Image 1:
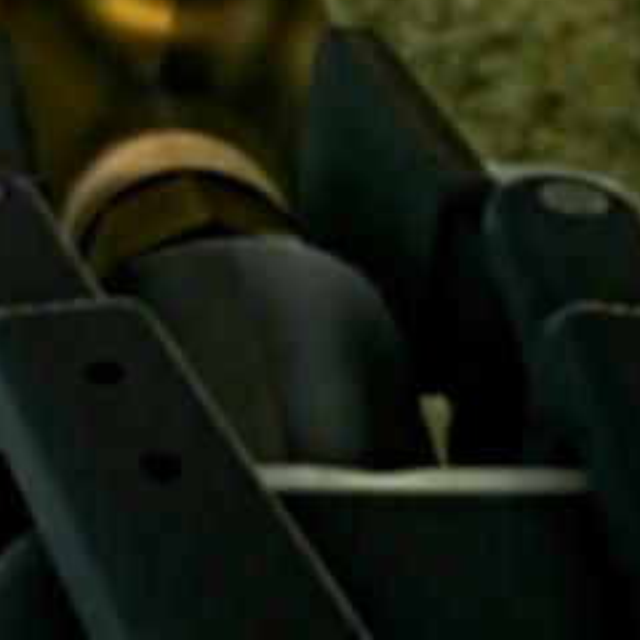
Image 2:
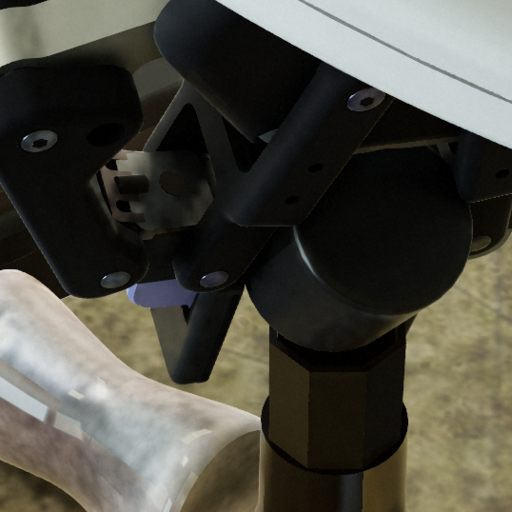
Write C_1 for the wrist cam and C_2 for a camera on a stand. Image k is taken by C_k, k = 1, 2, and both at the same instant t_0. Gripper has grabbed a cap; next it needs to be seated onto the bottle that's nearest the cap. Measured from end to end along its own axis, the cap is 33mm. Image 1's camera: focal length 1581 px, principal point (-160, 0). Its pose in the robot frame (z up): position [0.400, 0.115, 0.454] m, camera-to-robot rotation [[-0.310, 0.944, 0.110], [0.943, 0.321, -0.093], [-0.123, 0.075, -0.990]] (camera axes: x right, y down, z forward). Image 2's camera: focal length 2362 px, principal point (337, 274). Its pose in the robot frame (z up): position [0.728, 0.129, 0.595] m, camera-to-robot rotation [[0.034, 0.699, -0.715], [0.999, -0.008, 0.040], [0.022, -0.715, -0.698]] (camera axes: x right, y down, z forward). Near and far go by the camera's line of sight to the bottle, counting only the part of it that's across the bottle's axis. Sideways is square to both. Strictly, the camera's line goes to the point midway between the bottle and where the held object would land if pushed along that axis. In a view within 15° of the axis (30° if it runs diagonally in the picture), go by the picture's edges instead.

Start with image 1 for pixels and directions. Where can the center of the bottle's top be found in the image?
(216, 350)
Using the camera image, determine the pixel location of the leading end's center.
(215, 346)
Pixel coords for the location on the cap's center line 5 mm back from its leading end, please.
(225, 391)
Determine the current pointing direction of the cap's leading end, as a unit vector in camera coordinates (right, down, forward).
[0.01, -0.63, 0.77]
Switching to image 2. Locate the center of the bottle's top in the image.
(337, 322)
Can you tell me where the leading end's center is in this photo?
(324, 266)
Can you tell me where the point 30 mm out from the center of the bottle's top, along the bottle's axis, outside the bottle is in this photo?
(341, 196)
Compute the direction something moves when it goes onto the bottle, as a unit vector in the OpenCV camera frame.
[-0.02, 0.72, 0.70]
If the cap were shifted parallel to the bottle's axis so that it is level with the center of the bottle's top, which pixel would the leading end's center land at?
(323, 310)
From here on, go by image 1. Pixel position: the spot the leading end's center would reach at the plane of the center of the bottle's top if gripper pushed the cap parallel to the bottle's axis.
(203, 313)
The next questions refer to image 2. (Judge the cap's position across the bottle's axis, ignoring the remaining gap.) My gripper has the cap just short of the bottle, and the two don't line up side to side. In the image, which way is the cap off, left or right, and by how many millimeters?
Left, 2.5 mm
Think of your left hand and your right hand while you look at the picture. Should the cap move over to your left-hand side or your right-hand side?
It should move over to the right-hand side.
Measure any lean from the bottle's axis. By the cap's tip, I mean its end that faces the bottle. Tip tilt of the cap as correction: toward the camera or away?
As correction, the tip should be tilted 31.5° toward the camera.
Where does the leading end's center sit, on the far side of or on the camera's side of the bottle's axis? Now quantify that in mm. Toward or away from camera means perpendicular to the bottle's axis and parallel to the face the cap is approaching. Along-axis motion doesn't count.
2.9 mm to the far side
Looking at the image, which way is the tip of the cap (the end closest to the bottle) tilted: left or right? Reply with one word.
left
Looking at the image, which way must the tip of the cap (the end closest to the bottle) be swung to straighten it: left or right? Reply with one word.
right
